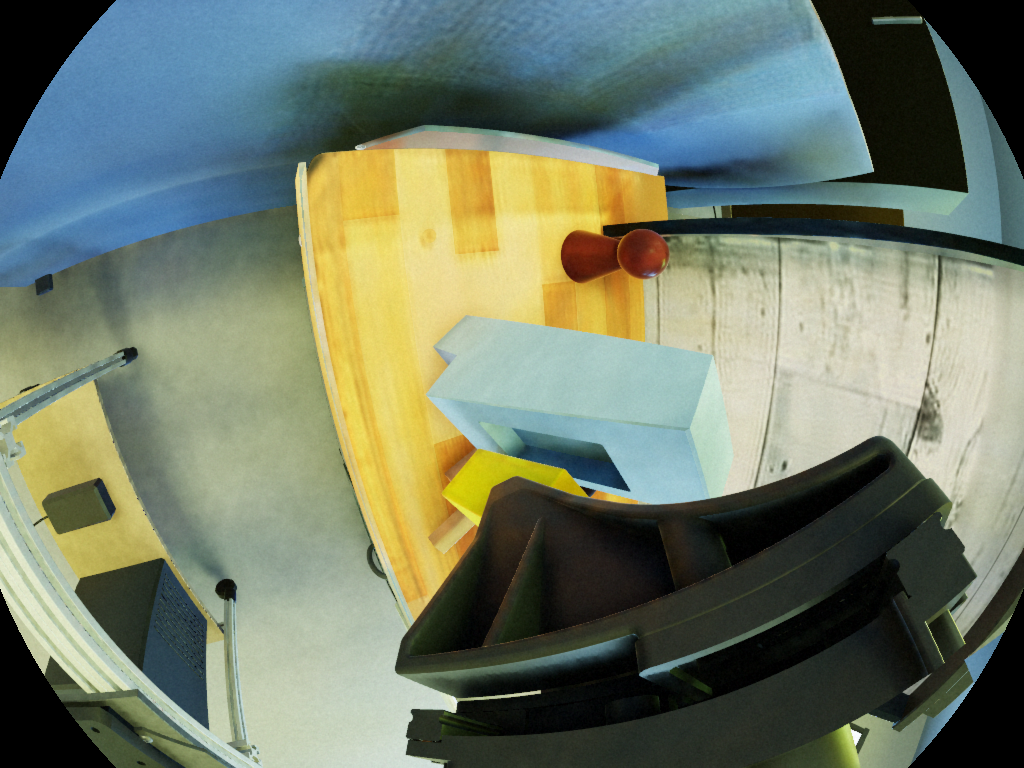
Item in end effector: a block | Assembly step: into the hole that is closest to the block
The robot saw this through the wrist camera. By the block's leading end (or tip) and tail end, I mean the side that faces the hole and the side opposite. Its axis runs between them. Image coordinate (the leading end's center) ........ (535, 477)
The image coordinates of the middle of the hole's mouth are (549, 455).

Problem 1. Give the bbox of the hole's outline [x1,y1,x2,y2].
[476, 420, 631, 492]
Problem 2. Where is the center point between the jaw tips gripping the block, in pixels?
(529, 505)
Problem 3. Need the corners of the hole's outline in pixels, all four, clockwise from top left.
(476, 420), (602, 444), (631, 492), (514, 462)
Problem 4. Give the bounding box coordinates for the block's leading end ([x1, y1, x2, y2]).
[478, 447, 604, 513]
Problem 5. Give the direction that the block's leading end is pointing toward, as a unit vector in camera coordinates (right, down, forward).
[0.59, -0.69, 0.41]
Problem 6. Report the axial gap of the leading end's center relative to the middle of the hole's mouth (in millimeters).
7.4 mm
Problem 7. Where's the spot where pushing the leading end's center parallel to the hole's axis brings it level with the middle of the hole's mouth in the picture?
(544, 463)
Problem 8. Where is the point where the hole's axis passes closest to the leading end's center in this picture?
(540, 470)
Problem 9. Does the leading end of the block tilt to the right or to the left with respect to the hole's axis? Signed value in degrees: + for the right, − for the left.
5
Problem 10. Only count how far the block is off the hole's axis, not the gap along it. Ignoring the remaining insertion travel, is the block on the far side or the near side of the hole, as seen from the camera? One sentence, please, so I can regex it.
It is on the far side.
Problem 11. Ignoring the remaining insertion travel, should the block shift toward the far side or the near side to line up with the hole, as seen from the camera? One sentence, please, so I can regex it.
It should shift toward the near side.
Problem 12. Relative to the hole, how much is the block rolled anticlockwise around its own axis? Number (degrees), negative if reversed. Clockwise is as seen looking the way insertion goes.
10
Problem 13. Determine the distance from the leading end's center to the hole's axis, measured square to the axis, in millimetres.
12.0 mm
